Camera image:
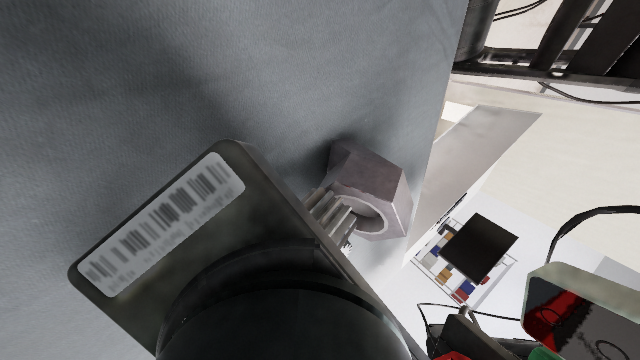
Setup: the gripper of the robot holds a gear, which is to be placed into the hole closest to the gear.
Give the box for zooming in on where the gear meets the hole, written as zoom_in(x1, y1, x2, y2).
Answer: zoom_in(240, 110, 400, 270)
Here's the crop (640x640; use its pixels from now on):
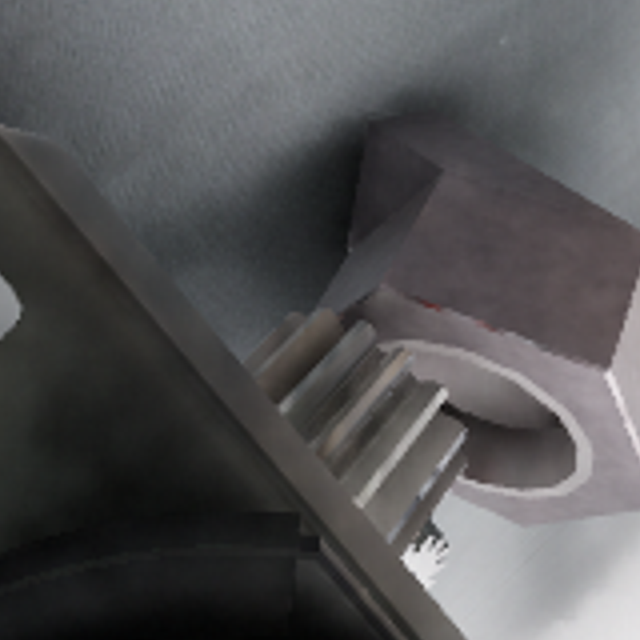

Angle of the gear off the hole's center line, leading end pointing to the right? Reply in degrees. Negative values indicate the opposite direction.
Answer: 11

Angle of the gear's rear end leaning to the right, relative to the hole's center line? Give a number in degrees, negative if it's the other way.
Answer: -11

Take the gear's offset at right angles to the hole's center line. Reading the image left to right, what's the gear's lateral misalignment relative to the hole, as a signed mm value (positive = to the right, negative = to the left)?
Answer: -18.0 mm

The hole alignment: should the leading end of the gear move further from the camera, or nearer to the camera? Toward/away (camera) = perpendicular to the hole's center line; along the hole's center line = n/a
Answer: Further

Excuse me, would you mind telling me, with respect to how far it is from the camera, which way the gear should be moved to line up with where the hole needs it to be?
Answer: Farther from the camera

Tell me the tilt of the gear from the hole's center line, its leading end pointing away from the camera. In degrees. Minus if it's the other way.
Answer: 5

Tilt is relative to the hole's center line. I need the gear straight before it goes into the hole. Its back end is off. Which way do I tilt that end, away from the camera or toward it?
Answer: Away from the camera.

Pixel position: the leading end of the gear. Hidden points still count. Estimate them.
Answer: x=367, y=399

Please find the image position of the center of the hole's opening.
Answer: x=462, y=424

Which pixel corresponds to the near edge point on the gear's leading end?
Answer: x=392, y=334

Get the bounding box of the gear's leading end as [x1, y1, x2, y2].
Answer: [278, 306, 468, 484]

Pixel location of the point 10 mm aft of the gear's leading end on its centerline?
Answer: x=335, y=436

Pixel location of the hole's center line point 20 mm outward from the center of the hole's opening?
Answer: x=423, y=515

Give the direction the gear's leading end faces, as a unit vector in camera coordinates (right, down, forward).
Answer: [0.60, -0.57, 0.56]

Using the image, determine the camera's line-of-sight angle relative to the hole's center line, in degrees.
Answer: 62 degrees

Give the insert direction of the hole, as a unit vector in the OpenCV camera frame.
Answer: [0.45, -0.71, 0.54]

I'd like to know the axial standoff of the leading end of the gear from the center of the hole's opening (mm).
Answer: 7.9 mm

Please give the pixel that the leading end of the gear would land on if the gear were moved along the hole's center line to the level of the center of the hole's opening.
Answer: x=384, y=366
